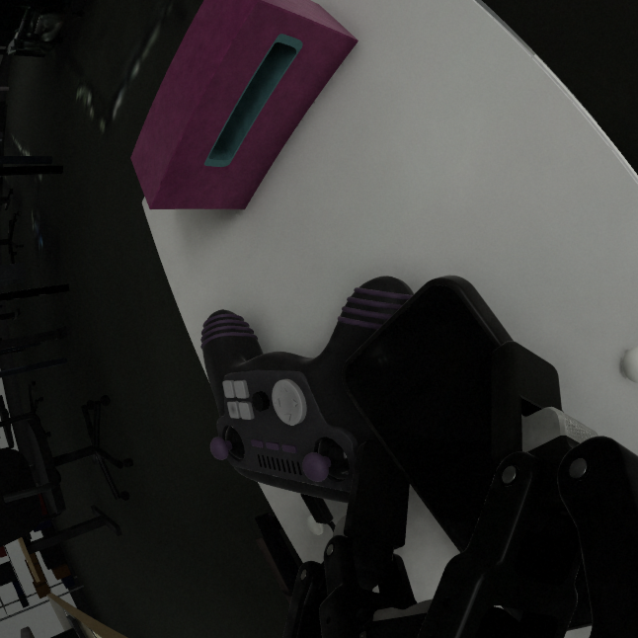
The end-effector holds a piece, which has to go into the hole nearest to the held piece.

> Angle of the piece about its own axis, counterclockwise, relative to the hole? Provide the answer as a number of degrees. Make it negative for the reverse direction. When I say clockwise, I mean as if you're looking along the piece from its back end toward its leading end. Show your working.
Across its leading end, its midline runs from [346, 363] to [440, 272]
Matched to the hole, that would run from [343, 364] to [443, 271]
So it's rolled about 4° counterclockwise
So: 4
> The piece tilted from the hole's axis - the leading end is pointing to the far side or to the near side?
near side
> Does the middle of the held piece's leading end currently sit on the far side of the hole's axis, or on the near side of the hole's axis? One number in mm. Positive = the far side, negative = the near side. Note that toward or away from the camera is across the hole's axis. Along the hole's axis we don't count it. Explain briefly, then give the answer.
Leading end at [388, 322], hole at [250, 104]
Gap along the axis ≈ 136.2 mm
Pushed straight in, it lands at [239, 98]
Its miss has a component of 11.5 px to the near side
Scale that way ≈ 1.44 px/mm
Offset = 11.5 / 1.44 = 8.0 mm
So: -8.0
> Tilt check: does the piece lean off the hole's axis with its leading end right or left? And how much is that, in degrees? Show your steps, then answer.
Leading end at [388, 322]
50 mm back along its center line: [471, 440]
If it were straight, that would be at [469, 442]
The difference has a component of 2.6 px right
At about 2.96 px/mm, that's 2.6 / 2.96 = 0.9 mm
Its back end leans asin(0.9 / 50) = 1° that way, so its leading end points left
So: 1° left
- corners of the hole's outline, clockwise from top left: [276, 41], [299, 49], [230, 161], [207, 159]
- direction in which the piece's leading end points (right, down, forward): [-0.57, -0.81, 0.11]
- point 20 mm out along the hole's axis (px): [265, 127]
